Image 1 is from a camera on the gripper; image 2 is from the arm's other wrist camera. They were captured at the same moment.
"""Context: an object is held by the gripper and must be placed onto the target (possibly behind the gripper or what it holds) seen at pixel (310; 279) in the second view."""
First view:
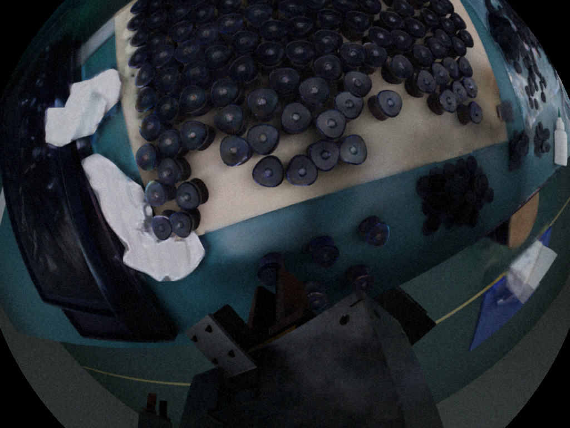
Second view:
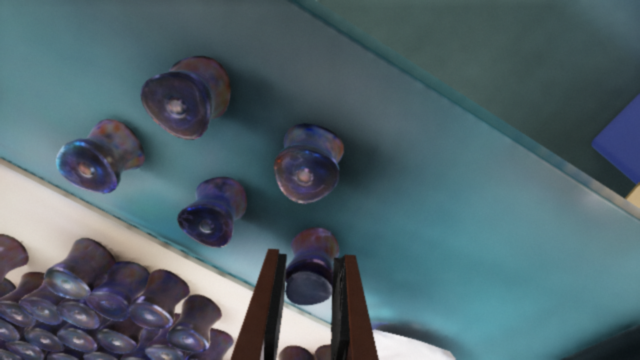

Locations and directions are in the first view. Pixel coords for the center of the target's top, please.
[271, 274]
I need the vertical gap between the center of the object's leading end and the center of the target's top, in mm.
5 mm
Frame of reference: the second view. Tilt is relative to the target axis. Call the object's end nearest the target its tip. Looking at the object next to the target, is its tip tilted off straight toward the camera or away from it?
Its tip is tilted off away from the camera.
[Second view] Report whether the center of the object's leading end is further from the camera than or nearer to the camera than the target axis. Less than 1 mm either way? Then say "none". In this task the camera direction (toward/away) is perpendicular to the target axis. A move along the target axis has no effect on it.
none
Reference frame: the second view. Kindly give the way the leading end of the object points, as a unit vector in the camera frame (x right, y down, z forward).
[0.02, -0.50, 0.87]
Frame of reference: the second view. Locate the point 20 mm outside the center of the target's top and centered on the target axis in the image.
[303, 320]
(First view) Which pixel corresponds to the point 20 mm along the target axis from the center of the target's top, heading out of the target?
[269, 288]
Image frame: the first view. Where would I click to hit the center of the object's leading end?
[271, 277]
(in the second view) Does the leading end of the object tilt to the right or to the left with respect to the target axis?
left
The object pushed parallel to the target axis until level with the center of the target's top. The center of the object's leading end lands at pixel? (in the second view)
[309, 279]
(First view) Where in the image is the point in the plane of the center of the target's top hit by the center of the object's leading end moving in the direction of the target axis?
[271, 274]
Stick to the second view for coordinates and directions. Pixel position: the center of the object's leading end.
[307, 288]
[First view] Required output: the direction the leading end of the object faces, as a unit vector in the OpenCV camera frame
[0.01, -0.38, 0.92]
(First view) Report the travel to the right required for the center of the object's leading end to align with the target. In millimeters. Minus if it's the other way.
0
